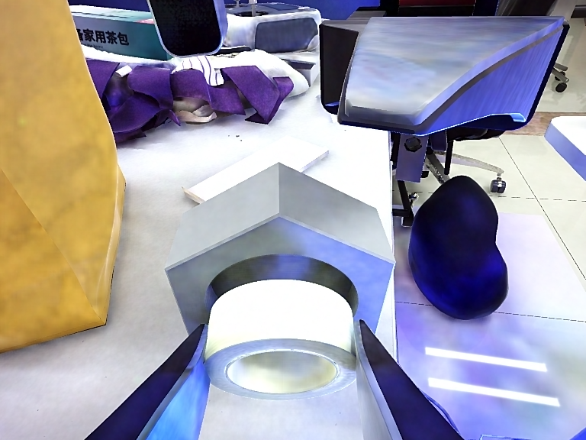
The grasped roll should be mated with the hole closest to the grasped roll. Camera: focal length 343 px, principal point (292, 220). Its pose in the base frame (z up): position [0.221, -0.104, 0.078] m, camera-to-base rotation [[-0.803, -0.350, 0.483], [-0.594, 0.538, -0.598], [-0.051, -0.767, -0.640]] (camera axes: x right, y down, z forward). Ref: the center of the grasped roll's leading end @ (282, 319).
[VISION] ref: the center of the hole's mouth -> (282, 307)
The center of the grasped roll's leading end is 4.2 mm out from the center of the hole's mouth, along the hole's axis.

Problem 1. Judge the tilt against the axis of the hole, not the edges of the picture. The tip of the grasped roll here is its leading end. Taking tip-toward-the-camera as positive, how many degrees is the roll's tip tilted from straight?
5 degrees

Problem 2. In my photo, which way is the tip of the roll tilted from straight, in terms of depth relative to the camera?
Toward the camera

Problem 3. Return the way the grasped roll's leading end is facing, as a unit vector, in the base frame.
[0.61, -0.79, 0.09]

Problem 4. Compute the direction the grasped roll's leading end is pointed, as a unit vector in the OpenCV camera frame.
[-0.03, -0.70, 0.71]

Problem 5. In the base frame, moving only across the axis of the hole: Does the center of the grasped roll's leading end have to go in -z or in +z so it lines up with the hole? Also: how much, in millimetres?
0.7 mm +z

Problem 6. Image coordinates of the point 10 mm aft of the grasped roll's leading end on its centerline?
(282, 349)

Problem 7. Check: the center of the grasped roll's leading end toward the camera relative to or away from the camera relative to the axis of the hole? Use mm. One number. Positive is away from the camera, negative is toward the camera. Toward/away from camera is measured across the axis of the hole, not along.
0.7

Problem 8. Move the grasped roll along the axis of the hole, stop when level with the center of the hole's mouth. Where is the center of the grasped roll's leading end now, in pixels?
(282, 308)

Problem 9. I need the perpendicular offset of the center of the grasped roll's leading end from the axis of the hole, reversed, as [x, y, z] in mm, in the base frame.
[-0.2, -0.2, 0.7]

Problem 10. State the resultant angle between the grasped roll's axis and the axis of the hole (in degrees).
5
